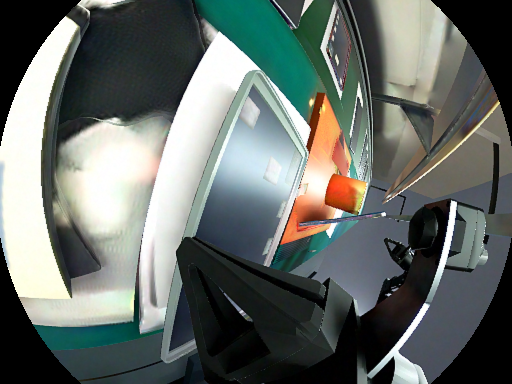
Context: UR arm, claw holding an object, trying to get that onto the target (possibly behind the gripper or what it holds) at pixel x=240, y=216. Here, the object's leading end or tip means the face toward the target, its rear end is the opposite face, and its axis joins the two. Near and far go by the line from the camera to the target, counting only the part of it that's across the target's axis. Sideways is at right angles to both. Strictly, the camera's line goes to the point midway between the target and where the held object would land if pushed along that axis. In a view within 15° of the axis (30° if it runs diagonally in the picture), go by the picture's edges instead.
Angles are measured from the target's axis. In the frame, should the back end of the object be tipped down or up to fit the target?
down
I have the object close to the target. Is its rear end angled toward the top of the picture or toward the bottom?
Top
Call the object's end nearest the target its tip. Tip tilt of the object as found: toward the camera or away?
As found, the tip is tilted 7° toward the camera.
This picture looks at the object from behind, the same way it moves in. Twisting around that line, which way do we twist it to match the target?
Counterclockwise.
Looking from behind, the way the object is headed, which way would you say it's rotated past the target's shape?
Clockwise.
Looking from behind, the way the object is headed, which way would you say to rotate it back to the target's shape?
Counterclockwise.
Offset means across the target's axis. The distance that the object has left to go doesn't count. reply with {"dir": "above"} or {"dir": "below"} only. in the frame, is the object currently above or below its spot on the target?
{"dir": "below"}
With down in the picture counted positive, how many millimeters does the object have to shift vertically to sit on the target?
-21 mm
